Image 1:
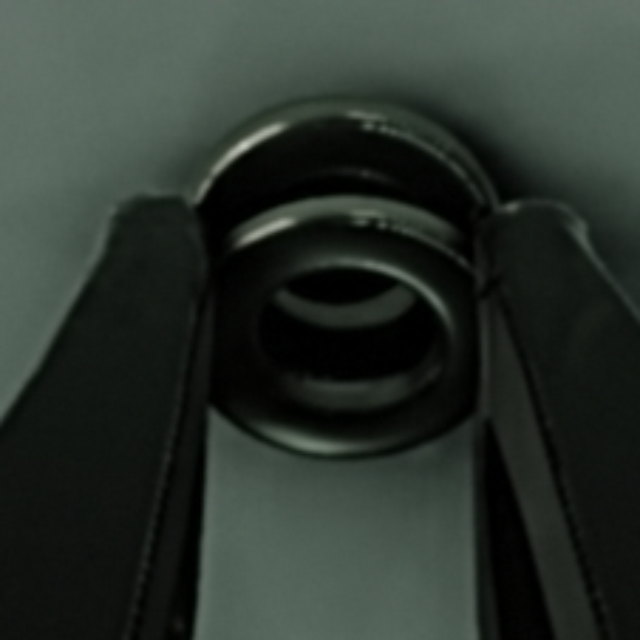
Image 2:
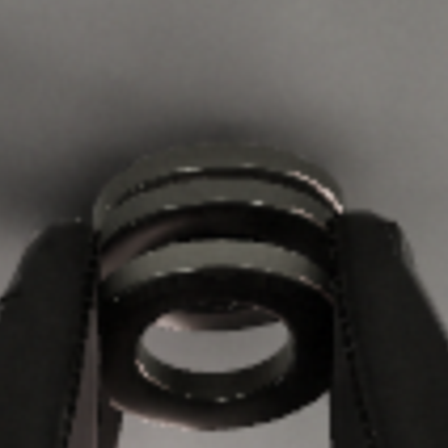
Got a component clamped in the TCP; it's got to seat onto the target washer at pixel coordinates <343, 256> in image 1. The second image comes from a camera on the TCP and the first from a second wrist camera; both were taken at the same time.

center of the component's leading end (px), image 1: (346, 323)
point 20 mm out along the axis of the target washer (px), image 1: (343, 454)
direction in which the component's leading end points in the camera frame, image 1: [-0.01, -0.64, 0.77]
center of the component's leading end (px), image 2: (215, 325)
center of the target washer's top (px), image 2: (217, 273)
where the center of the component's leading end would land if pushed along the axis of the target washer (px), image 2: (213, 261)
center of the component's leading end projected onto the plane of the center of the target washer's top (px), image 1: (346, 282)
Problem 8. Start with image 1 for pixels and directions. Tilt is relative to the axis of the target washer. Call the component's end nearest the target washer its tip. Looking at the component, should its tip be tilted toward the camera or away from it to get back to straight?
away
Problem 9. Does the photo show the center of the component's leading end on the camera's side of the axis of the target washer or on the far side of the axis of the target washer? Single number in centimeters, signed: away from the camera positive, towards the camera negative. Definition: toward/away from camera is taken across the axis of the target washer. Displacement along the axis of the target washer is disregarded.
+0.2
